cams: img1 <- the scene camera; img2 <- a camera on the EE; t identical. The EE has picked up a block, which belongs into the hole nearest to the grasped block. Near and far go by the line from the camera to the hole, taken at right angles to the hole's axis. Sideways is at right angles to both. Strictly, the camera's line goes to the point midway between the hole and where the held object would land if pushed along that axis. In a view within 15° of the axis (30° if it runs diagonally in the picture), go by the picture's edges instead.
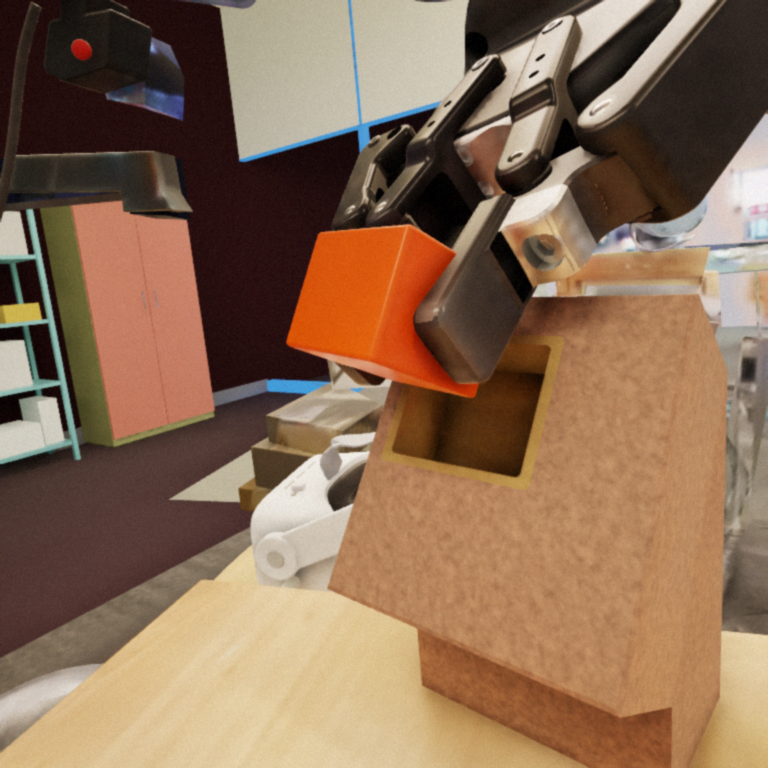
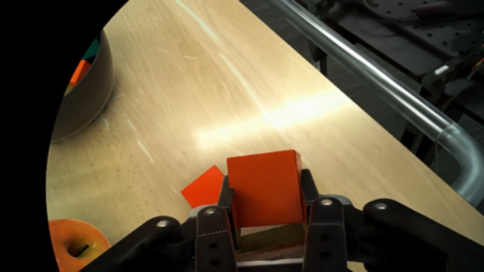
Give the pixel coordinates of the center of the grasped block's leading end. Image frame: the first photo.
(442, 335)
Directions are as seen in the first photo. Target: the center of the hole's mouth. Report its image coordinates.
(466, 401)
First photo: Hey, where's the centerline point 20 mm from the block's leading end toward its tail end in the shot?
(384, 309)
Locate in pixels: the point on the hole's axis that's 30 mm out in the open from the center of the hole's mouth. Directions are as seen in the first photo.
(399, 353)
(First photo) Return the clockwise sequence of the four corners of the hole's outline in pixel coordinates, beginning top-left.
(424, 340), (551, 345), (519, 478), (390, 452)
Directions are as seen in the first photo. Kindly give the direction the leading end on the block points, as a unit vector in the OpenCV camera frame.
[0.72, 0.24, 0.65]
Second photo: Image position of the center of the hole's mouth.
(268, 237)
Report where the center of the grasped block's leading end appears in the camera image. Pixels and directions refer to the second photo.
(272, 222)
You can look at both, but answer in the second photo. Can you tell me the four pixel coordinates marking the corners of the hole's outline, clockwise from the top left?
(238, 236), (301, 221), (305, 238), (230, 256)
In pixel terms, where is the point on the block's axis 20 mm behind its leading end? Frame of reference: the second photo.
(268, 180)
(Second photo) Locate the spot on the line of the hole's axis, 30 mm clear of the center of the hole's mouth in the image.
(253, 182)
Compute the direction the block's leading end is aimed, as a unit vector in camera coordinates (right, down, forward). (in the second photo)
[0.11, 0.98, -0.14]
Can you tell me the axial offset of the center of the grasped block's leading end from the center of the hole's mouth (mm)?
10.3 mm
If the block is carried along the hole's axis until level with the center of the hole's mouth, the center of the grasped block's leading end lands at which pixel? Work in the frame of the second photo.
(278, 242)
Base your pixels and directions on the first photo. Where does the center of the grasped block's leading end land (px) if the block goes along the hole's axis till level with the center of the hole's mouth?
(462, 352)
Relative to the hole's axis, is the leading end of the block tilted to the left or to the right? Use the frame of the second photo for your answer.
left
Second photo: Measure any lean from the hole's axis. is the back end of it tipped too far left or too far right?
right
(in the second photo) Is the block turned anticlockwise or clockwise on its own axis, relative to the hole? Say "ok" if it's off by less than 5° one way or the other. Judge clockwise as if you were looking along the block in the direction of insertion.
clockwise
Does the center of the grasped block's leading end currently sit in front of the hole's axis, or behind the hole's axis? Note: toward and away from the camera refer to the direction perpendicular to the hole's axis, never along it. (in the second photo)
in front
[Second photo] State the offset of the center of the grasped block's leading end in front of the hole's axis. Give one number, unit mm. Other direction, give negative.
13.8
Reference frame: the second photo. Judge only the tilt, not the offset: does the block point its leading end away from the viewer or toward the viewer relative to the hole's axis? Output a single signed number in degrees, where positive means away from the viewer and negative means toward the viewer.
-7.3
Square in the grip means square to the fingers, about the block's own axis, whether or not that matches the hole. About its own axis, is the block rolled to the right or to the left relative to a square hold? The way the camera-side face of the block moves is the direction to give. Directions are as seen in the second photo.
left
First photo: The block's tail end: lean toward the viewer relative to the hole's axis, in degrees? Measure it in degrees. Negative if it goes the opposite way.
-3.7
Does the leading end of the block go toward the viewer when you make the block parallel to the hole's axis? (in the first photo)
no
